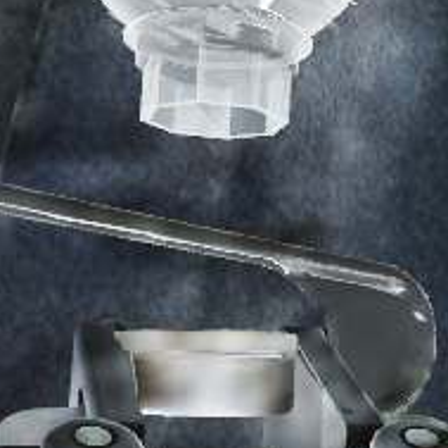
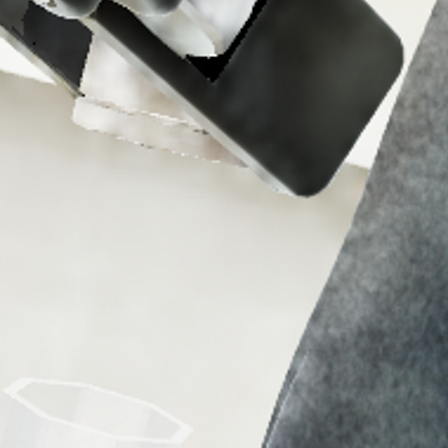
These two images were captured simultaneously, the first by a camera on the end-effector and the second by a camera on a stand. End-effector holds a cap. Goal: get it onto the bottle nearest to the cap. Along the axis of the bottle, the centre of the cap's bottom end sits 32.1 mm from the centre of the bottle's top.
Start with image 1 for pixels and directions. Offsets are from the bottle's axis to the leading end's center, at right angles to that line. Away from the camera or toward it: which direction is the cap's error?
Away from the camera.
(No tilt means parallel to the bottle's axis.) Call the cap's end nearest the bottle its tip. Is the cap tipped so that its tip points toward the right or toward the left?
Its tip points toward the left.
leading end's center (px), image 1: x=203, y=334
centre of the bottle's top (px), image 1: x=213, y=120
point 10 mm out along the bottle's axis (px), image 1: x=209, y=185
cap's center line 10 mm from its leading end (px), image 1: x=202, y=400
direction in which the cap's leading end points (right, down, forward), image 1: [0.03, -0.98, 0.19]
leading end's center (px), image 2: x=192, y=148
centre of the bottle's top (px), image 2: x=99, y=410
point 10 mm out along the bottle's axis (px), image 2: x=121, y=329
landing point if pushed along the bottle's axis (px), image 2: x=122, y=408
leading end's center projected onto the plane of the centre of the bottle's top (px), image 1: x=217, y=127
